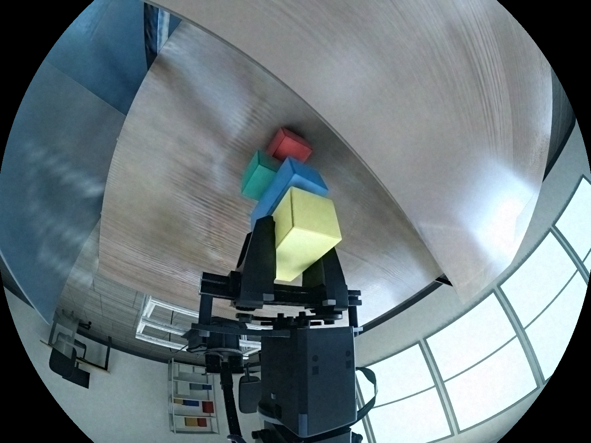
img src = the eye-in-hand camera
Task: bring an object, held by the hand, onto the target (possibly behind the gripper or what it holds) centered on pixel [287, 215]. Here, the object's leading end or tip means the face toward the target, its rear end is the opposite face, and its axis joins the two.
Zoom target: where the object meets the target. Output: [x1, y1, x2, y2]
[210, 130, 350, 270]
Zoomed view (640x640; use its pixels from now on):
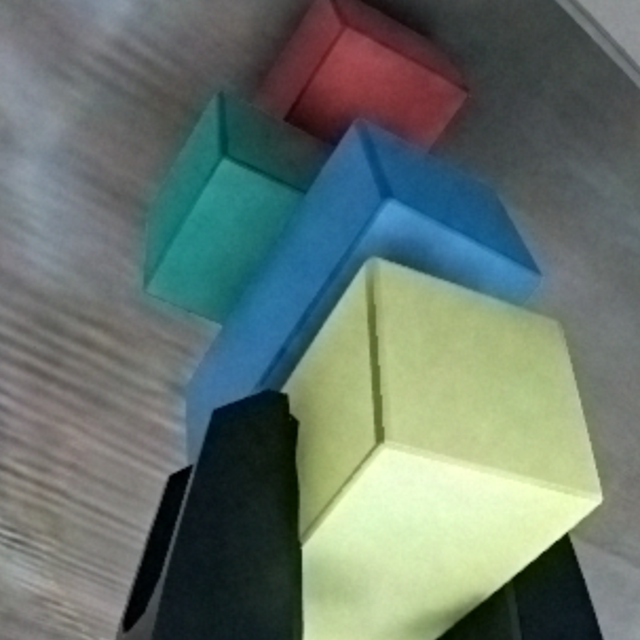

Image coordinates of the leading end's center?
[361, 425]

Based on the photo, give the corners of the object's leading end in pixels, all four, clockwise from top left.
[368, 249], [563, 318], [357, 544], [202, 510]

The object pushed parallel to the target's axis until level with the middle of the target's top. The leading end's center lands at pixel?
[353, 391]

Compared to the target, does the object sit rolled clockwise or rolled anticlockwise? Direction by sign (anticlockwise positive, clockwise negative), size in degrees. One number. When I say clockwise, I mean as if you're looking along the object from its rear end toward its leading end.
7

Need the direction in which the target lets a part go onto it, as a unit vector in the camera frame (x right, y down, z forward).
[-0.18, -0.66, 0.73]

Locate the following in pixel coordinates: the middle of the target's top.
[356, 392]

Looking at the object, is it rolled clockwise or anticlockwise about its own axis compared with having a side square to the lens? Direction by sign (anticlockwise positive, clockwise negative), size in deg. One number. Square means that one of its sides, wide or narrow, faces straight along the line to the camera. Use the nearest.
-28

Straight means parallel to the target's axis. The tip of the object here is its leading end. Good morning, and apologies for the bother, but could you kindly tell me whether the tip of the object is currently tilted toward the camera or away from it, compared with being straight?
Toward

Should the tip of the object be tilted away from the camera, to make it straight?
Yes

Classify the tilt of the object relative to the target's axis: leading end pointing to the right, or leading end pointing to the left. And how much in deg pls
Right, 9 deg

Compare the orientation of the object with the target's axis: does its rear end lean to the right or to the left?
Left

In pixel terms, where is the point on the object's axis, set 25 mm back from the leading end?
[369, 579]

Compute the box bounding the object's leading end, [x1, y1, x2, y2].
[202, 249, 563, 544]

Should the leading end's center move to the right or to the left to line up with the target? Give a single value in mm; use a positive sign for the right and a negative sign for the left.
0.3

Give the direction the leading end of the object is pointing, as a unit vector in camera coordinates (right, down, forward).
[-0.06, -0.79, 0.62]
